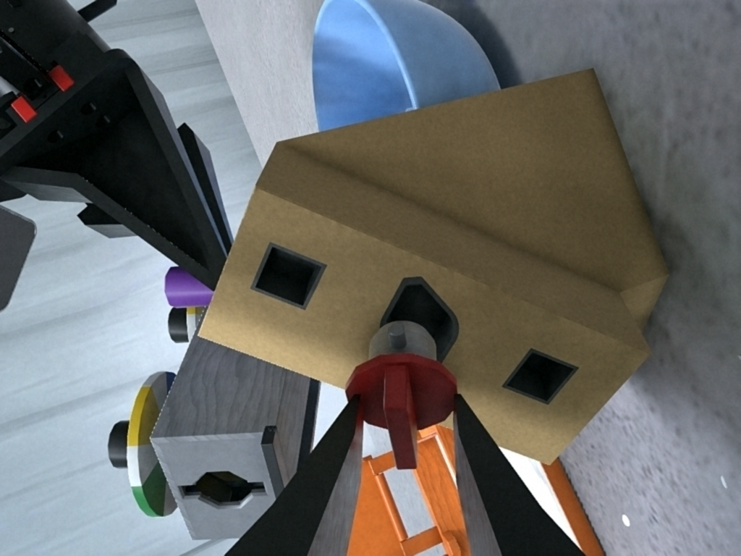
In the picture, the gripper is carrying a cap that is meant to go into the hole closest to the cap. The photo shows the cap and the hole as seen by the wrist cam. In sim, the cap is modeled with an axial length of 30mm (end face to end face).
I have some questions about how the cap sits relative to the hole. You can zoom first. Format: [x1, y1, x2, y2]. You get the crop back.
[210, 150, 530, 470]
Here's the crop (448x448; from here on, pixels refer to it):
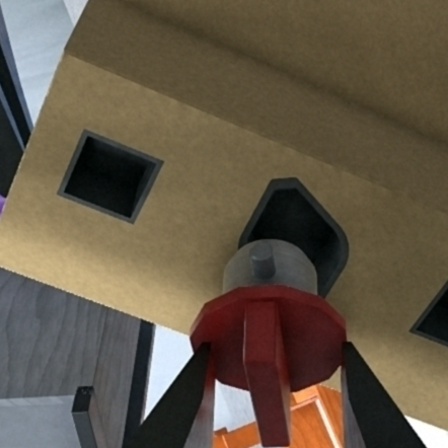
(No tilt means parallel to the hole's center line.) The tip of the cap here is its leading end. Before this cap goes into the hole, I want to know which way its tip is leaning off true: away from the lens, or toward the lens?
Toward the lens
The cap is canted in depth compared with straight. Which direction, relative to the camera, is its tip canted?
Toward the camera
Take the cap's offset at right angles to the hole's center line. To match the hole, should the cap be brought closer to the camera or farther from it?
Farther
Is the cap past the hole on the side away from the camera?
No
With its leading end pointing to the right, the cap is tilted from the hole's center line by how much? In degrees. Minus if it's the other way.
1
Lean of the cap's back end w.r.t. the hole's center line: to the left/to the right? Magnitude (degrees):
1 degree left
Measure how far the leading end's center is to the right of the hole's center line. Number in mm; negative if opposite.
-4.4
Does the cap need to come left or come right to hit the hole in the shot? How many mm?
Right, 4.4 mm
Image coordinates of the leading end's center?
[270, 265]
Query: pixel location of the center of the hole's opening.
[293, 251]
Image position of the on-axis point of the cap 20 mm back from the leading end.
[268, 353]
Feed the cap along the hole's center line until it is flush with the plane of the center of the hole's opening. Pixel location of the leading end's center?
[270, 244]
